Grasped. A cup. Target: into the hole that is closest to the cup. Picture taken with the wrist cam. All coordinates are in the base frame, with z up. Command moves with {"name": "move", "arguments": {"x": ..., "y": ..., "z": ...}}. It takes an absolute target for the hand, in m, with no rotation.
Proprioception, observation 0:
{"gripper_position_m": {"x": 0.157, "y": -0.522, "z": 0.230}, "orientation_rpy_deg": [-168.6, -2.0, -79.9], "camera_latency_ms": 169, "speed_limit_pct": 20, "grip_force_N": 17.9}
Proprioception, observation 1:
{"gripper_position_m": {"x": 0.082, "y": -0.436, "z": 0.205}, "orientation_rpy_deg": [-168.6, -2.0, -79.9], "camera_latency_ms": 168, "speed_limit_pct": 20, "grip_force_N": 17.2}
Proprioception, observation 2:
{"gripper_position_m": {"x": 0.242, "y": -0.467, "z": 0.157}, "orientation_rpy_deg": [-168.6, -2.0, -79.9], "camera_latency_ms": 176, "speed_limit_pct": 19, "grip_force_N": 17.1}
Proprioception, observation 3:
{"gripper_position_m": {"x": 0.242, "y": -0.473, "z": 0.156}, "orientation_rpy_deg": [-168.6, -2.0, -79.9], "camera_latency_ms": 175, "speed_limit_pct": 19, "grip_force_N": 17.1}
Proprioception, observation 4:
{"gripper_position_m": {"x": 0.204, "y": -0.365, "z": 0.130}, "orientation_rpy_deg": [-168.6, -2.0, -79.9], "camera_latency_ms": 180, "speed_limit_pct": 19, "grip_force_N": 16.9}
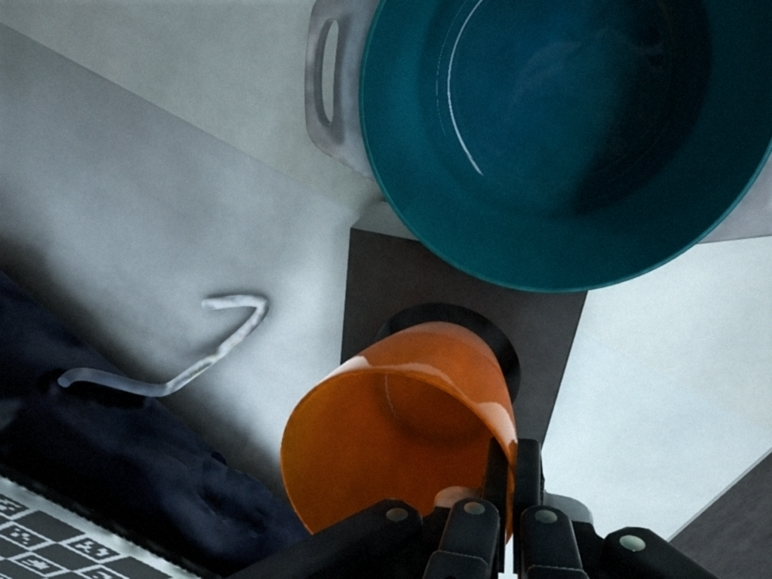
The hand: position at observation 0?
{"x": 0.157, "y": -0.522, "z": 0.230}
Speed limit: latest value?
19%
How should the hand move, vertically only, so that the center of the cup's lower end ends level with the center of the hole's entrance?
{"name": "move", "arguments": {"x": 0.204, "y": -0.365, "z": 0.126}}
